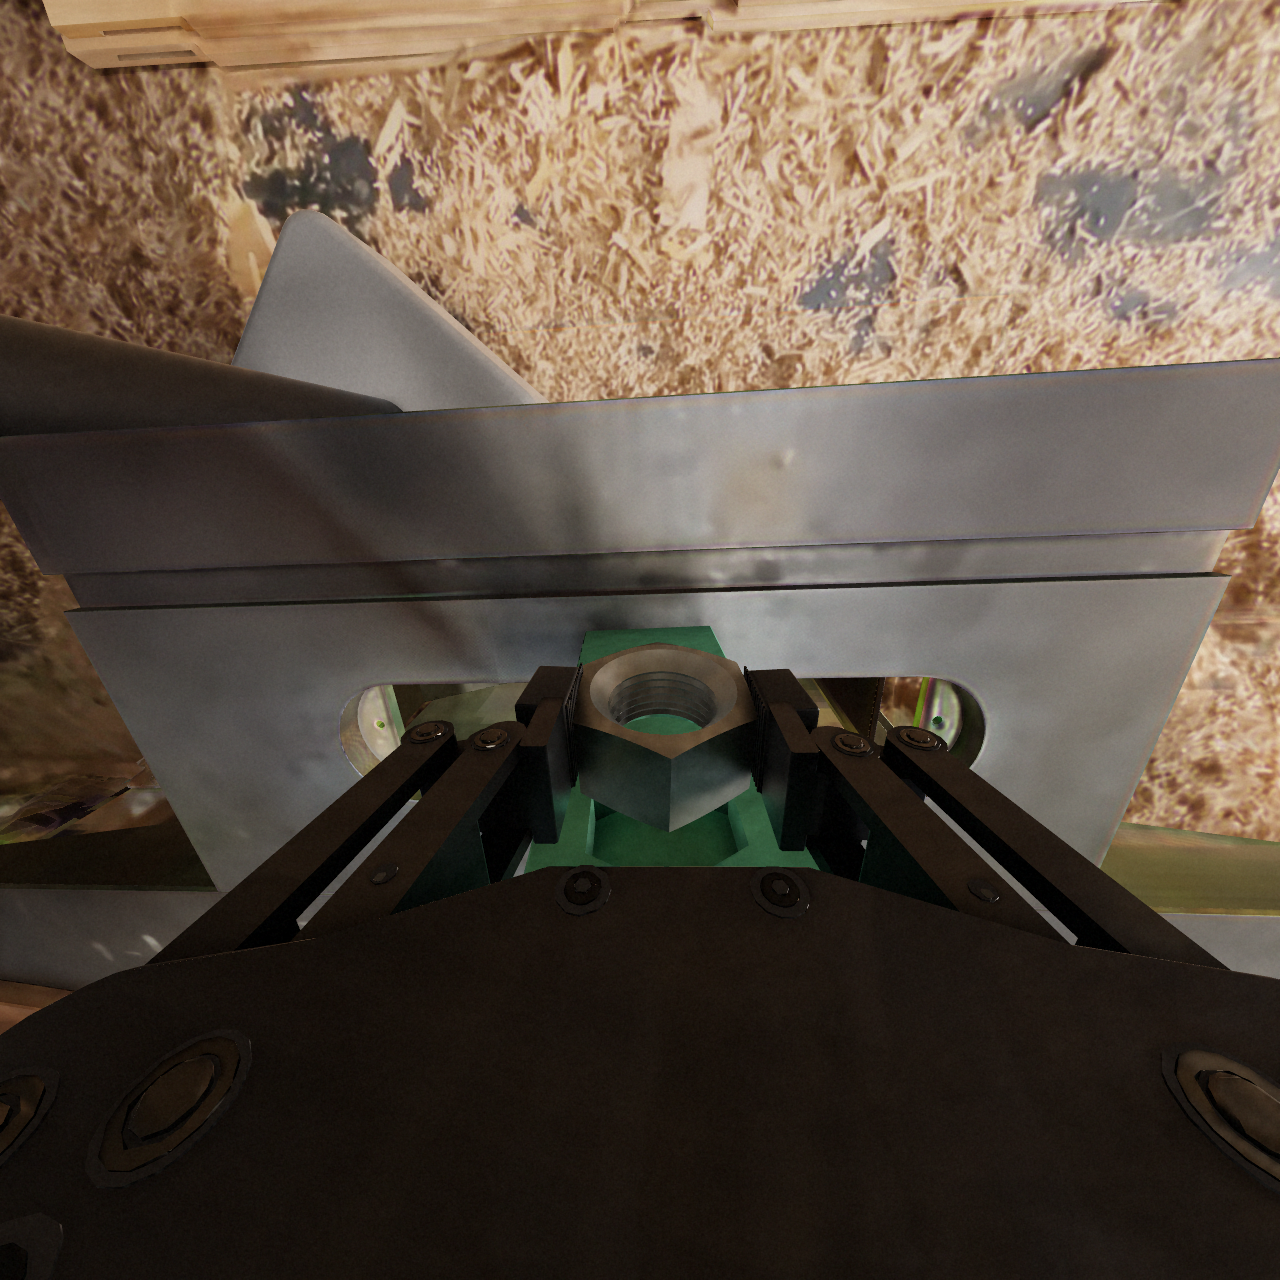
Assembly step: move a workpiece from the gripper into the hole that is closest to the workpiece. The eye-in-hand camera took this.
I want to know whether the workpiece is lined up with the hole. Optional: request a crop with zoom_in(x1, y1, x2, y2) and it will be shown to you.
zoom_in(420, 620, 950, 1150)
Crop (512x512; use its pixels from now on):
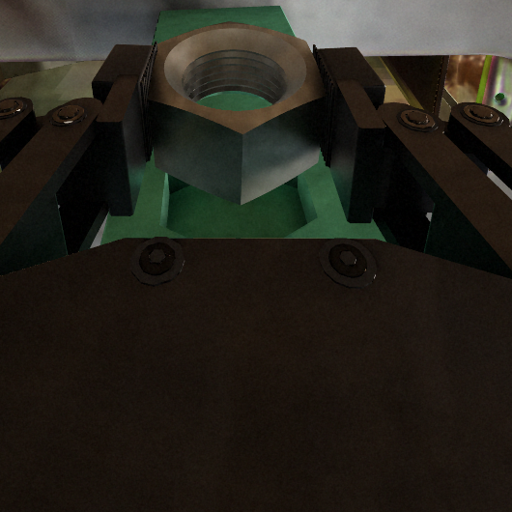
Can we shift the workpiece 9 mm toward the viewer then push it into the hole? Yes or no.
No. That move goes the wrong way. Tilt the workpiece's rear end 7° away from the viewer, pivoting on its leading end. Move the workpiece 9 mm away from the viewer. Then slide it straight in.
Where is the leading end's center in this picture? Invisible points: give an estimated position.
(233, 134)
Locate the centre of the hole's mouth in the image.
(235, 188)
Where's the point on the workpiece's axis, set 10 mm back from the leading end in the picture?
(234, 98)
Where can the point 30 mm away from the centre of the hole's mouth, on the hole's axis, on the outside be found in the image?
(233, 89)
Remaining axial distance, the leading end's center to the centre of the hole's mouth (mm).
24 mm
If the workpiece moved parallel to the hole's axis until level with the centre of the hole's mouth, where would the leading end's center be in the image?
(235, 214)
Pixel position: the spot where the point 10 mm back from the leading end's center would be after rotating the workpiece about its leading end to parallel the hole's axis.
(232, 95)
